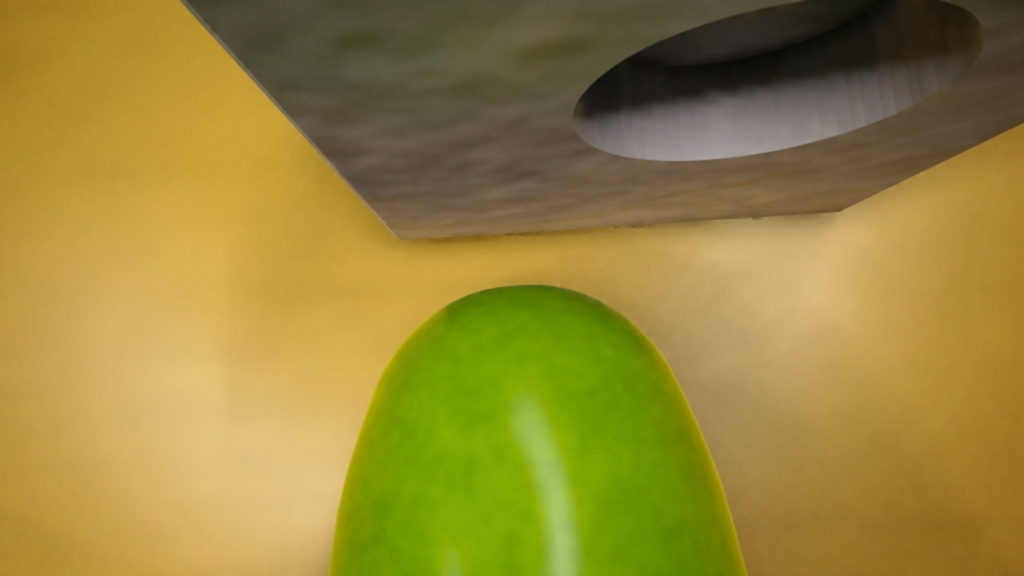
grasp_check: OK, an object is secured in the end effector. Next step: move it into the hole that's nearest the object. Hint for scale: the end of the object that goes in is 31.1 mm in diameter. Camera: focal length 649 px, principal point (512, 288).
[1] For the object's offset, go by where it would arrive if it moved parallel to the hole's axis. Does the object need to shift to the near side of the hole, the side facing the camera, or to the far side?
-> near
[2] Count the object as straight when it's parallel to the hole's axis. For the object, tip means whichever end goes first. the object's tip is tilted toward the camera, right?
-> no
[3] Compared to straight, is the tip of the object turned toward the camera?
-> No
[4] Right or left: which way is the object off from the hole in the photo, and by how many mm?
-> Left, 25 mm
